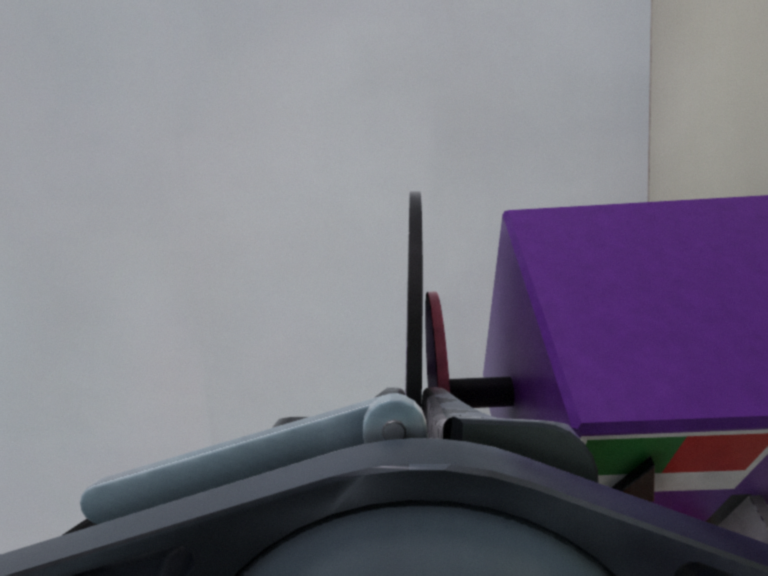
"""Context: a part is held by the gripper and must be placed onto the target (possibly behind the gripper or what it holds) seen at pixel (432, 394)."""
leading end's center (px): (415, 376)
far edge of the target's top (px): (428, 393)
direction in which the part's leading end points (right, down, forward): [1.00, 0.02, -0.05]
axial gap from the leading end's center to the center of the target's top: 6 mm
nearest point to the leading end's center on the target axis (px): (416, 395)
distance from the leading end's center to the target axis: 8 mm
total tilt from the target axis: 4°
